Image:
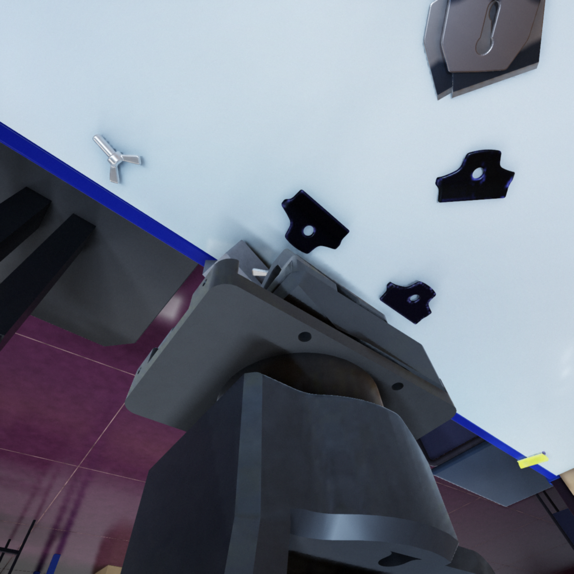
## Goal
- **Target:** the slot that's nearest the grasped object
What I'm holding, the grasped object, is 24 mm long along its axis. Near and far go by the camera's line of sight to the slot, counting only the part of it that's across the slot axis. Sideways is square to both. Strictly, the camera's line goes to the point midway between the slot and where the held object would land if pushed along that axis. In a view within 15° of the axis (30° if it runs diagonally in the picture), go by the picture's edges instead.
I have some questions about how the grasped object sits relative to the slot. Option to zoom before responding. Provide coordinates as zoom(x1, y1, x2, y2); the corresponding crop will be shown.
zoom(210, 220, 310, 320)
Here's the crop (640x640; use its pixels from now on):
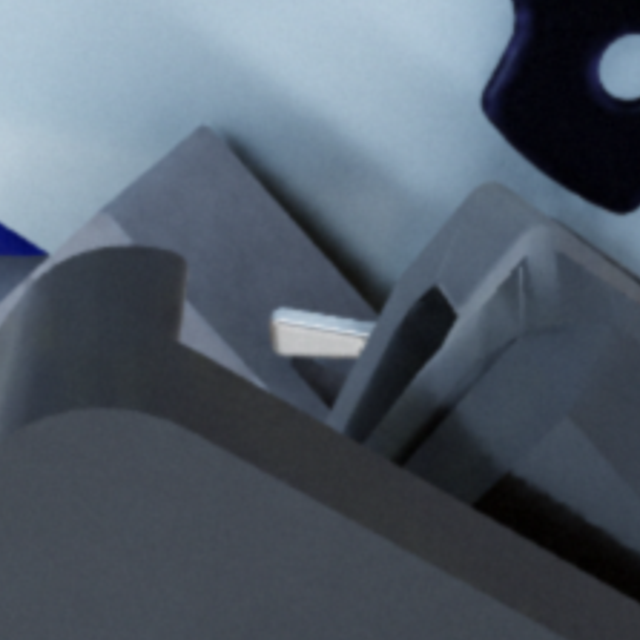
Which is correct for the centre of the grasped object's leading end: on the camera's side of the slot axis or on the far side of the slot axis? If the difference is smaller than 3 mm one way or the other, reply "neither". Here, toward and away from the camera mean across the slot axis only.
camera's side
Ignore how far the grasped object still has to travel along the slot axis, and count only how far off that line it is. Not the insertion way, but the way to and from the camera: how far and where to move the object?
5 mm farther from the camera
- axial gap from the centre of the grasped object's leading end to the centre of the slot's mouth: 3 mm
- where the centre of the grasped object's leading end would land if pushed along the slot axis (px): (338, 415)
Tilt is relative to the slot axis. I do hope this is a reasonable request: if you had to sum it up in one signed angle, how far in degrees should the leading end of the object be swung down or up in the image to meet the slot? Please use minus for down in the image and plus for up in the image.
+3°
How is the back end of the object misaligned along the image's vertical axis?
Tilted up
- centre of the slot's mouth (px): (389, 432)
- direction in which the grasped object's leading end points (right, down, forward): [-0.58, 0.45, 0.68]
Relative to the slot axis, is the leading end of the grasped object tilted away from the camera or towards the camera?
away
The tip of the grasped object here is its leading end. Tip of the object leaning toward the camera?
No
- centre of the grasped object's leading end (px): (355, 402)
